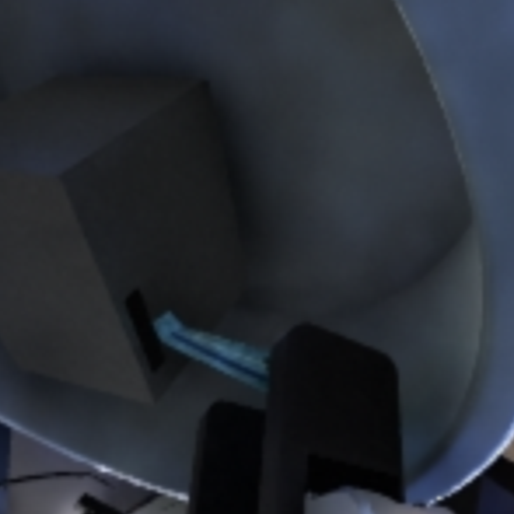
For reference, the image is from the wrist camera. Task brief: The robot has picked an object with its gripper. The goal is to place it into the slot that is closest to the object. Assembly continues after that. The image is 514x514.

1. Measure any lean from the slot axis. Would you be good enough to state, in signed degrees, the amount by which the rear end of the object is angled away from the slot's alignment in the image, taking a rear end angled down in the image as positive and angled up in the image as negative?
+10°

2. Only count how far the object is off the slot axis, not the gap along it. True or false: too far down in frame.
False
